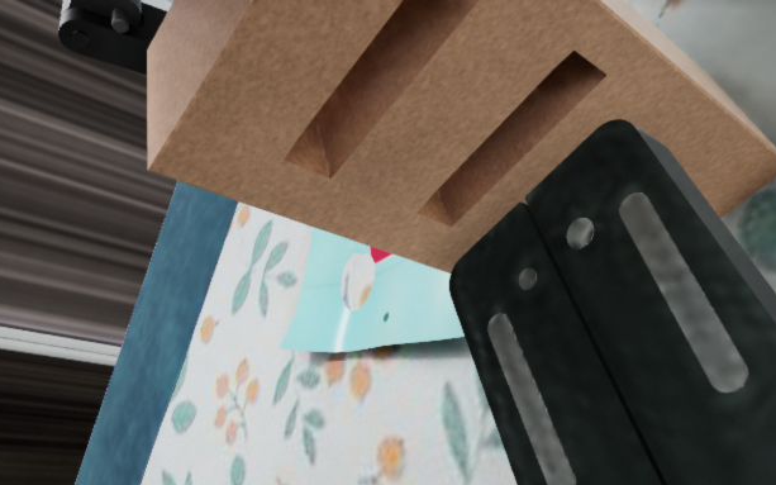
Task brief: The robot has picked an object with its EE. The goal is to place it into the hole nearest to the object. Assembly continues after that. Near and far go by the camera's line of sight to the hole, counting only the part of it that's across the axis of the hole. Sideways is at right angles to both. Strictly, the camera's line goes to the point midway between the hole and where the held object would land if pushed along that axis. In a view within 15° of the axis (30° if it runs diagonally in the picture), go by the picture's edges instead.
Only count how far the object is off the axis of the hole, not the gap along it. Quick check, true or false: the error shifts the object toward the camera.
True

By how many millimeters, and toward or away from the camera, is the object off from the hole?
2.6 mm toward the camera.
